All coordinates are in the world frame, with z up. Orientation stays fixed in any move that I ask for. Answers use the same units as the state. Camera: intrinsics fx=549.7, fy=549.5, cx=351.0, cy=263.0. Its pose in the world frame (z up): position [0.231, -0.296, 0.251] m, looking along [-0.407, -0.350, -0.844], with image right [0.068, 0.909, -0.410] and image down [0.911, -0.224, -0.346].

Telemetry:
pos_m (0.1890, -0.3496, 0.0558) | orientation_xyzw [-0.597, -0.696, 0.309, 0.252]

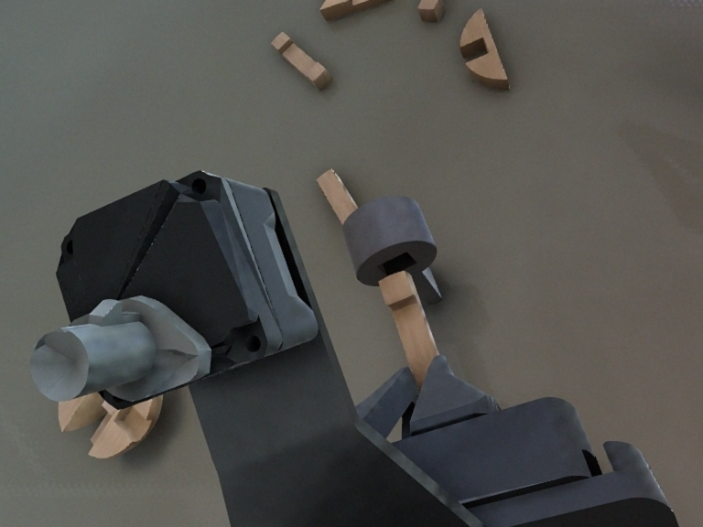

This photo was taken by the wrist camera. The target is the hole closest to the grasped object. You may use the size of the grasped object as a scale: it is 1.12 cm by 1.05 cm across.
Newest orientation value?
[-0.597, -0.696, 0.309, 0.252]
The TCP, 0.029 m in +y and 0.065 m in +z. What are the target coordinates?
(0.1890, -0.3206, 0.1208)
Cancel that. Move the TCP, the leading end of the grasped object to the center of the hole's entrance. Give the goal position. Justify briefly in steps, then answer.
Now at (0.1890, -0.3496, 0.0558)
Move by (-0.0062, 0.0004, -0.0044)
x: 0.1890 - 0.0062 = 0.1828
y: -0.3496 + 0.0004 = -0.3492
z: 0.0558 - 0.0044 = 0.0514
So: (0.1828, -0.3492, 0.0514)
